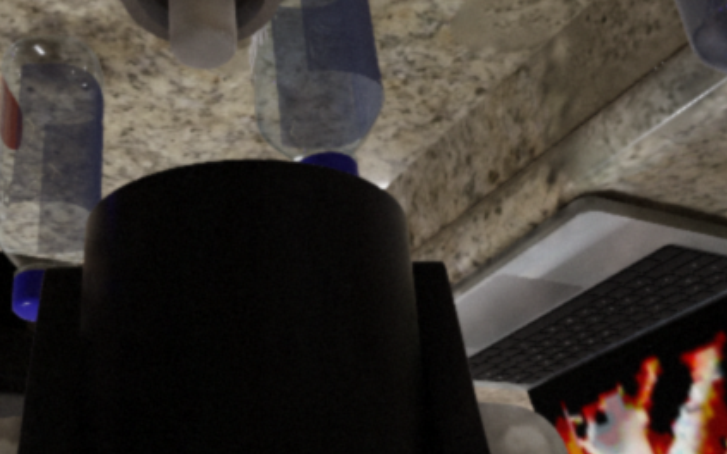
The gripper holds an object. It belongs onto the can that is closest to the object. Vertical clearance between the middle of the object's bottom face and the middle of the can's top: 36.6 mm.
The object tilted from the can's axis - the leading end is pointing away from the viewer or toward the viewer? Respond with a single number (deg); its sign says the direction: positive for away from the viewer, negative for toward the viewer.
-3.8
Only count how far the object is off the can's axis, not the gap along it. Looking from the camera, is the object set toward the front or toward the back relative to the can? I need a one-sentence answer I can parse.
It is set toward the back.
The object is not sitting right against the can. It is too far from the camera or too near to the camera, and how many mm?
Too far from the camera, by 3 mm.
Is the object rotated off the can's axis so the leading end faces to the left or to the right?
right
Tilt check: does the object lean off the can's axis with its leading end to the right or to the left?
right
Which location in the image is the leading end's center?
(248, 237)
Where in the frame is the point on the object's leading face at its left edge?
(87, 241)
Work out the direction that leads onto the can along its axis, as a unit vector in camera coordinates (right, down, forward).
[-0.09, -0.90, 0.43]
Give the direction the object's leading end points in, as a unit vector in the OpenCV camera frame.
[-0.05, -0.93, 0.37]
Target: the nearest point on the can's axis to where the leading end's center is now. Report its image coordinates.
(211, 230)
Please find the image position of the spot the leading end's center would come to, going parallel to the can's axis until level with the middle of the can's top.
(237, 61)
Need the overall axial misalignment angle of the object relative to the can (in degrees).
4.1 degrees
